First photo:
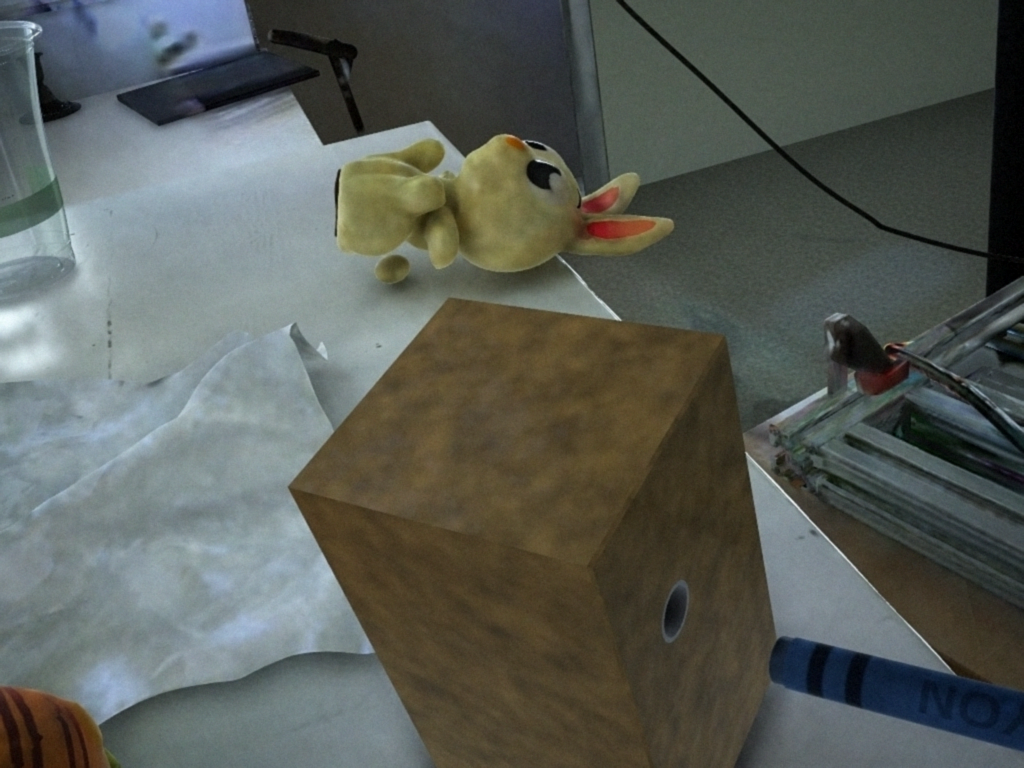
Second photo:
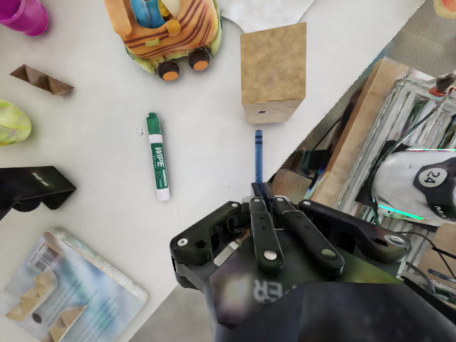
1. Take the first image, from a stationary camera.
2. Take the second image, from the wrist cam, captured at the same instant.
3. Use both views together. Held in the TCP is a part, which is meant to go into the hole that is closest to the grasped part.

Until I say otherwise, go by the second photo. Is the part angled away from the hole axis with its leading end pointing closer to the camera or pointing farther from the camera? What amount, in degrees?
Farther, 4 degrees
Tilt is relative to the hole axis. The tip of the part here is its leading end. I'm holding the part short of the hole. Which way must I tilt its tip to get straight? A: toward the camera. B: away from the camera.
A
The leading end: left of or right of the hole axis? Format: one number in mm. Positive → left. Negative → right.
+3.5
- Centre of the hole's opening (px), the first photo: [675, 611]
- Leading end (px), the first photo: [776, 659]
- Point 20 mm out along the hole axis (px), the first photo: [793, 644]
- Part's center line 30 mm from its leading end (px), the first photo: [981, 711]
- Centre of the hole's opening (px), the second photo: [261, 112]
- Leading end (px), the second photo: [258, 130]
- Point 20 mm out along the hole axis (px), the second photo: [262, 131]
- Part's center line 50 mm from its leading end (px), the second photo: [258, 177]
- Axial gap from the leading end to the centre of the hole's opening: 18.5 mm
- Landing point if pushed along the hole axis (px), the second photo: [258, 112]
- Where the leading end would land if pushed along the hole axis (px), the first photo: [667, 627]
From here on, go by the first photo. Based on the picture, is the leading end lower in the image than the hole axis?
Yes
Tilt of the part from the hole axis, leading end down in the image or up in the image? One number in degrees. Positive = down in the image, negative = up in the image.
+2
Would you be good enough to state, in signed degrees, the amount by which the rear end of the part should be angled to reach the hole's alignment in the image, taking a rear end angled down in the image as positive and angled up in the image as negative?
+2°
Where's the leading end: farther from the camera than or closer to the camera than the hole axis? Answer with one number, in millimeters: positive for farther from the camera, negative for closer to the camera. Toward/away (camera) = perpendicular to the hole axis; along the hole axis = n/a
-1.9
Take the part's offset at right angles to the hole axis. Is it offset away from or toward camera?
Toward
